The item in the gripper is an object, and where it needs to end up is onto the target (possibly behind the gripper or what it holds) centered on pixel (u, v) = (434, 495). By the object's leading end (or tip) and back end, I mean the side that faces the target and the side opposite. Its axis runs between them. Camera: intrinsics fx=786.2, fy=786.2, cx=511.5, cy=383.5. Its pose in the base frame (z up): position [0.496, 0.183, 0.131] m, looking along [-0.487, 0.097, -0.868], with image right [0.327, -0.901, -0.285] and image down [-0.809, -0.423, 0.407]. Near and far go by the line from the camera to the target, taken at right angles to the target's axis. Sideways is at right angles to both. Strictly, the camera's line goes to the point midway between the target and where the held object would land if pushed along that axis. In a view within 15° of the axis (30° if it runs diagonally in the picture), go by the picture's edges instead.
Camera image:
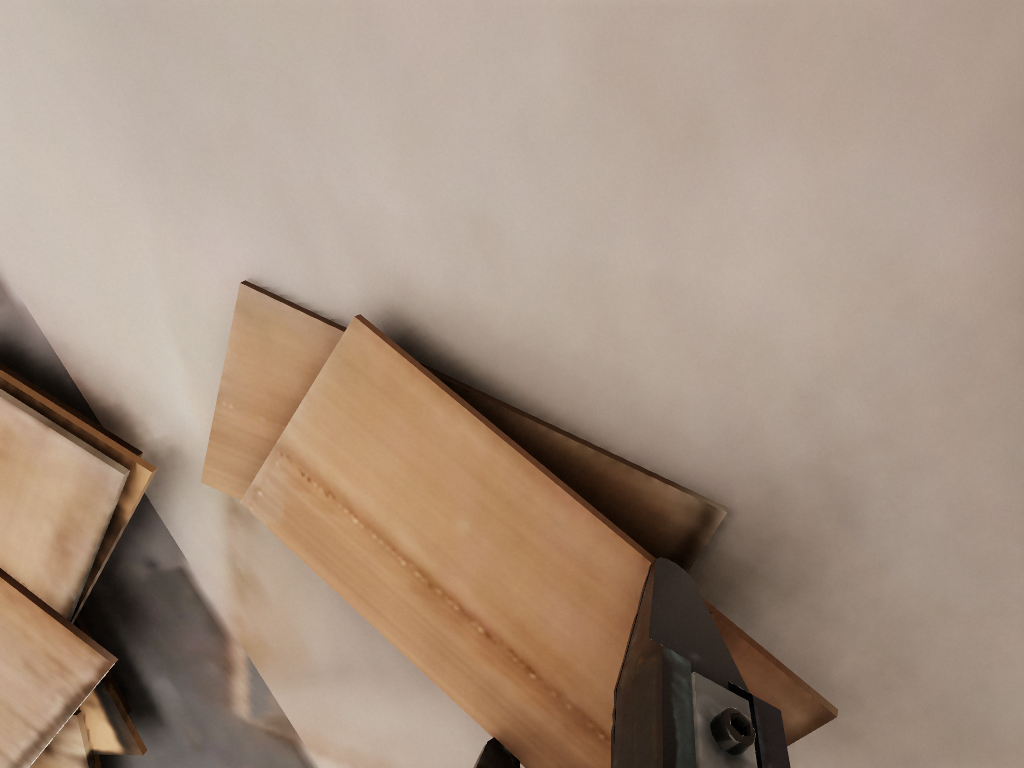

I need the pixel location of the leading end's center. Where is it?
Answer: (492, 586)
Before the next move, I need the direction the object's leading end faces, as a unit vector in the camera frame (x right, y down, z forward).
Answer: [0.45, -0.29, 0.84]
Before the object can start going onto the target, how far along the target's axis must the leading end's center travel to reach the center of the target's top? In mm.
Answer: 18.4 mm
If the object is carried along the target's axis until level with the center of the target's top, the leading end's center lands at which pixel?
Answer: (517, 535)
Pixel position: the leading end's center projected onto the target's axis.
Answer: (402, 541)
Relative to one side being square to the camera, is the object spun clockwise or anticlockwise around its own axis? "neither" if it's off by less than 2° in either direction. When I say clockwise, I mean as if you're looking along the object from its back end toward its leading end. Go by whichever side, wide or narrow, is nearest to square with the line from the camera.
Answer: Anticlockwise
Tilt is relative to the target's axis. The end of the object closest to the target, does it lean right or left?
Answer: It leans right.
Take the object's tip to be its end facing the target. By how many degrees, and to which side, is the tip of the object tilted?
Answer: 12° to the right
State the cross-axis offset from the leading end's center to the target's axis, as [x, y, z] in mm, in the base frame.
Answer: [0.0, 21.1, 0.0]
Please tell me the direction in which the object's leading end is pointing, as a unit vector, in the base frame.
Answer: [-0.03, -0.20, -0.98]
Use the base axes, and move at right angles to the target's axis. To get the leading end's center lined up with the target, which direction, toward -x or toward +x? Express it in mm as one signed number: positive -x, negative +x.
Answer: 0.0
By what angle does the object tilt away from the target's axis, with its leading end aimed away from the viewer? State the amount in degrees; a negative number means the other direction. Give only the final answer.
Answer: 0
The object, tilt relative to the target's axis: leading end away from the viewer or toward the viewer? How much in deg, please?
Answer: 0°
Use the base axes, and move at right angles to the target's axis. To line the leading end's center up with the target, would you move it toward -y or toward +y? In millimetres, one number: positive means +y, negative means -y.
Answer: 21.1
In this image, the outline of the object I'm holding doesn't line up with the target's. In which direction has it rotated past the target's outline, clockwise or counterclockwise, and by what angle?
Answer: Clockwise, 9°.
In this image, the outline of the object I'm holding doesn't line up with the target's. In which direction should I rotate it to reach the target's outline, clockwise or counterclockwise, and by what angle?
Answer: Counterclockwise, 9°.
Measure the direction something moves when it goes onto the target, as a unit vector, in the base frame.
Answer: [0.00, 0.00, -1.00]
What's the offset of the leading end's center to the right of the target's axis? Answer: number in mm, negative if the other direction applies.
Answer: 21.0
